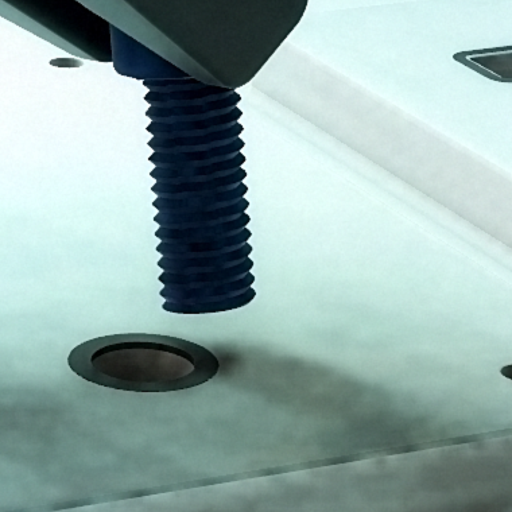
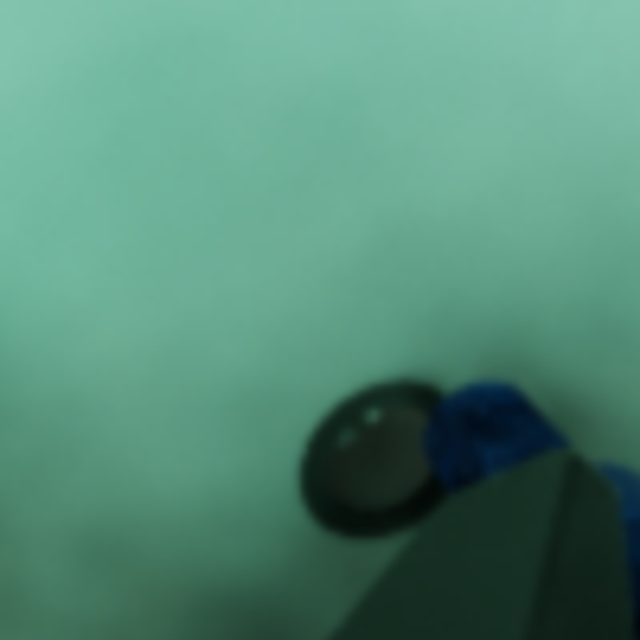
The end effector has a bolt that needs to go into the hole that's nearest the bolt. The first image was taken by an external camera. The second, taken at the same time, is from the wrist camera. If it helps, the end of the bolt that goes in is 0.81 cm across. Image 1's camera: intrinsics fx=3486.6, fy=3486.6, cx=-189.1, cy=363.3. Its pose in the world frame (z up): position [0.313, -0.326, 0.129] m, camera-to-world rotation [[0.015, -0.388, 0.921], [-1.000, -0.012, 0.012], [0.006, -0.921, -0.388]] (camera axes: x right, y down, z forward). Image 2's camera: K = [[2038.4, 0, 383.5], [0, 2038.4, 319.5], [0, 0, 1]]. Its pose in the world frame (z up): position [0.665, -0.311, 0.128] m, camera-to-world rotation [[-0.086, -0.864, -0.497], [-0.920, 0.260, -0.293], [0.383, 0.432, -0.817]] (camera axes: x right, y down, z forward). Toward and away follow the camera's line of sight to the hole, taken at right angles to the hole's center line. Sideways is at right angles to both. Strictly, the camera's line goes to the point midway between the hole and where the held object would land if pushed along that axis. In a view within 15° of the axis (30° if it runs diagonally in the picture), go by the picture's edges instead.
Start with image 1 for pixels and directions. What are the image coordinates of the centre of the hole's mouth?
(143, 361)
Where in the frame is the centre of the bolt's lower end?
(208, 302)
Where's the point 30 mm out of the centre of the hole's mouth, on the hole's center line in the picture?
(159, 21)
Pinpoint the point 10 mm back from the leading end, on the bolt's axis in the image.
(199, 187)
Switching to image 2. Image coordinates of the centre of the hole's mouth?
(384, 461)
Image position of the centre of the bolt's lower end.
(479, 432)
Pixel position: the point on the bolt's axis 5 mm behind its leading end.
(501, 460)
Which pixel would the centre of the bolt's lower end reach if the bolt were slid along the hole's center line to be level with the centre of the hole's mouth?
(453, 403)
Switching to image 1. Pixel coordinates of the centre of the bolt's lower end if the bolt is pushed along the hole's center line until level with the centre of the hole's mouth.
(205, 348)
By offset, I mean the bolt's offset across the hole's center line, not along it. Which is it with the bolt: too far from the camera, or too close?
Too far from the camera, 3.6 mm.
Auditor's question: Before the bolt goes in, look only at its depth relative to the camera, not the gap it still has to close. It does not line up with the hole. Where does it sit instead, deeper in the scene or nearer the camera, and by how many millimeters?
Deeper in the scene, 3.6 mm
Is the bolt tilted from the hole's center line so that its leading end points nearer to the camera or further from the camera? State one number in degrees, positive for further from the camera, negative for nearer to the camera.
-8
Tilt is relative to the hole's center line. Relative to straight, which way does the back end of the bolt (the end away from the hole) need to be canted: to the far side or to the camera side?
Camera side
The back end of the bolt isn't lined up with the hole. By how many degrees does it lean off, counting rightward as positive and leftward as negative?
-7°
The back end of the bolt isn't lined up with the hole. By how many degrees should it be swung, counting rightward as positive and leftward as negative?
+7°
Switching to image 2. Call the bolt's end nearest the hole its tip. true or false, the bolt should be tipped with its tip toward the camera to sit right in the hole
true
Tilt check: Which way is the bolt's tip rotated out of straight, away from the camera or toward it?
The tip is rotated 11° away from the camera.
